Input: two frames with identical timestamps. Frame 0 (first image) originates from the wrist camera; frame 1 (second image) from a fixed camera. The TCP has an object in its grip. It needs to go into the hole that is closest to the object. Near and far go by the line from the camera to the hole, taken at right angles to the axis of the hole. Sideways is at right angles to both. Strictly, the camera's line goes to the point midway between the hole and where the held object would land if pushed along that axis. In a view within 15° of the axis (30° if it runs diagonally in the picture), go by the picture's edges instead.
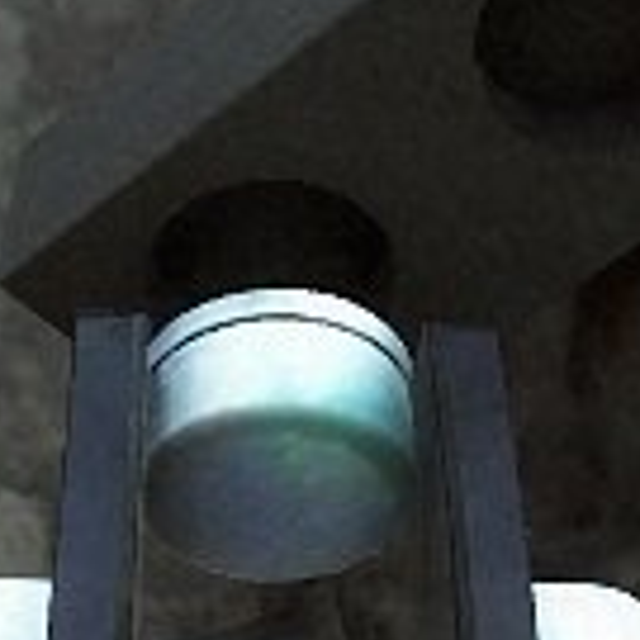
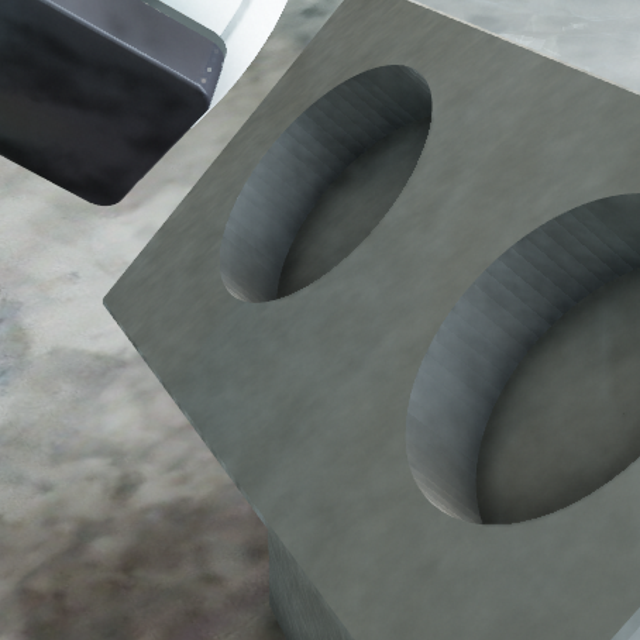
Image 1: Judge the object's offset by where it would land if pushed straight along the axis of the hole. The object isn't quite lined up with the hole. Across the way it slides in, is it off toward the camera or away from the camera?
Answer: toward
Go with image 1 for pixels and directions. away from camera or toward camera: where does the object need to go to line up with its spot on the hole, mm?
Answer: away from camera, 3 mm
